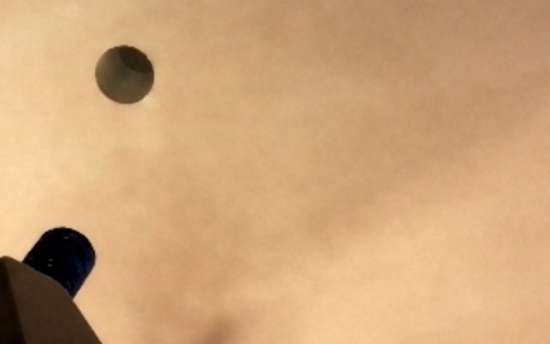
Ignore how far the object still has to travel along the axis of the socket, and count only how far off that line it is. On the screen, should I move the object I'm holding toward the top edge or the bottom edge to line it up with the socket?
top
